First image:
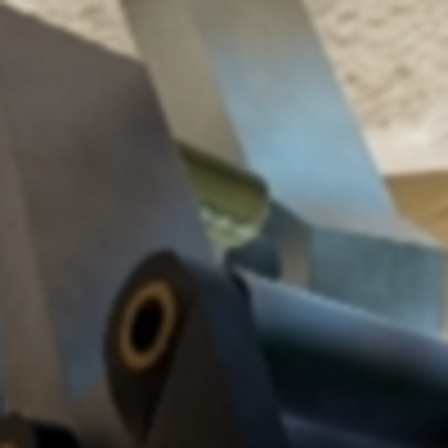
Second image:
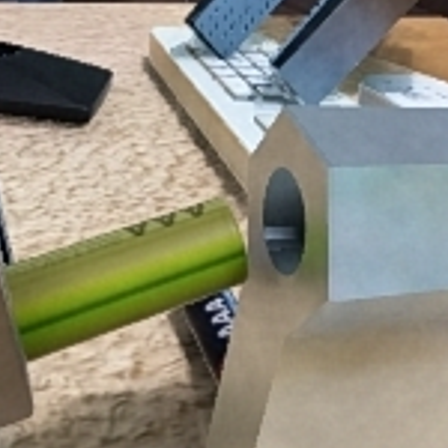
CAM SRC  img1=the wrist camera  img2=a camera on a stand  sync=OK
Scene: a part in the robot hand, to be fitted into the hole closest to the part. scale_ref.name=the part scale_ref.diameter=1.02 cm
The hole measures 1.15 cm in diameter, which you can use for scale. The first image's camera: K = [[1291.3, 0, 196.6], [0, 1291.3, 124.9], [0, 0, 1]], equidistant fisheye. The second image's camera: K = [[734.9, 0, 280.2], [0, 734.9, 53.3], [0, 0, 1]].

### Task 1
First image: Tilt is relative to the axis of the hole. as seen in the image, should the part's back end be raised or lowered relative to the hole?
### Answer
it should be lowered.
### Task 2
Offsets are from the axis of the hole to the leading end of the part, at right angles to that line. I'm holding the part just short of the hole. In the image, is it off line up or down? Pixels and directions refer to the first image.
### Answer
up
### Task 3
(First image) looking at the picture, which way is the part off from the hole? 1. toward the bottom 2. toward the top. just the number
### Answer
2
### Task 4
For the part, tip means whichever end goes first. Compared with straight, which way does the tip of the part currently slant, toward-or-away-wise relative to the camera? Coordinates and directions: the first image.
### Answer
Toward the camera
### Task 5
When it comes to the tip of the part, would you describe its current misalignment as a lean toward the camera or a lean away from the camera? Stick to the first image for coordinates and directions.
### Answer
Toward
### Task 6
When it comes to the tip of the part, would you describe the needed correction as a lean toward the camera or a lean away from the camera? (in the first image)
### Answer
Away
